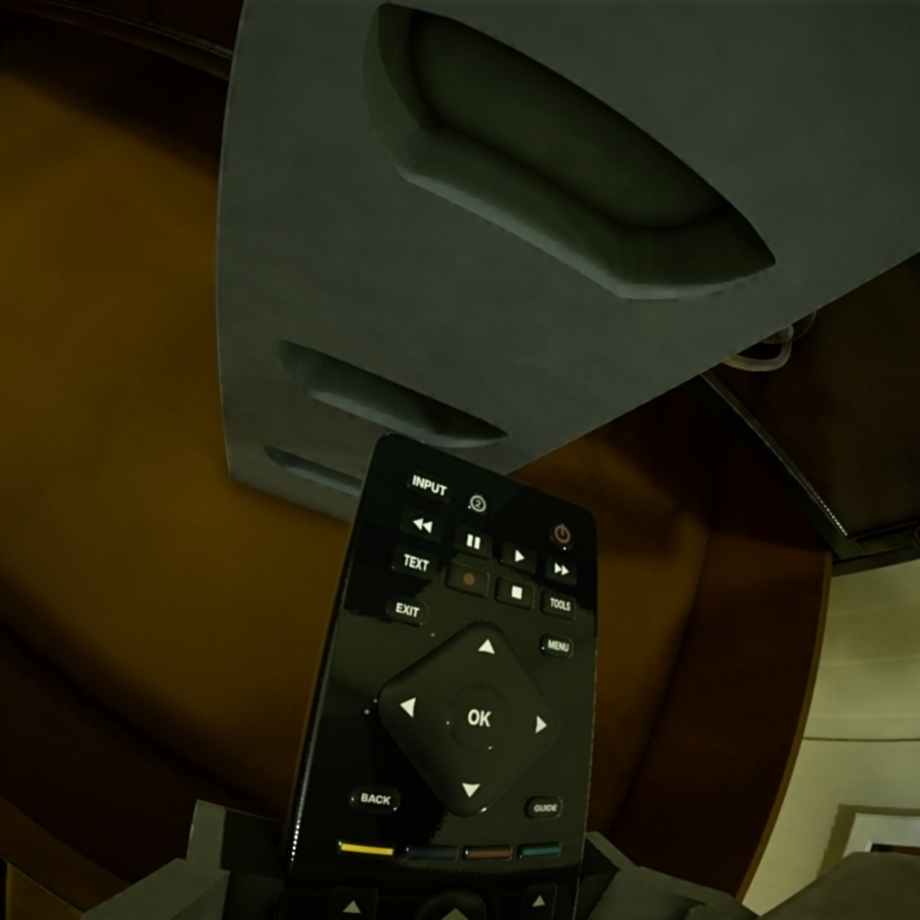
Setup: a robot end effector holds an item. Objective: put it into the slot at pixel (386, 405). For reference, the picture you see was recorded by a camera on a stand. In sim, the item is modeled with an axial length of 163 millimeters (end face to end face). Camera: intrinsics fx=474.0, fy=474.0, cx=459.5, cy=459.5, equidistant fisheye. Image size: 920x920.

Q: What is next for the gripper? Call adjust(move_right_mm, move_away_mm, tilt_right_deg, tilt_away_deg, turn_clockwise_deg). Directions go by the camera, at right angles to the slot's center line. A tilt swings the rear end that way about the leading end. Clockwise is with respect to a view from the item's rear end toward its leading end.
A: adjust(-25.9, -2.5, -3, 12, 0)
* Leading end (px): (479, 490)
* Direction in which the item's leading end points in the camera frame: [0.12, -0.81, 0.57]
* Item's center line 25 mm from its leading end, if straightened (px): (456, 597)
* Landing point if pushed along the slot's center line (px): (490, 437)
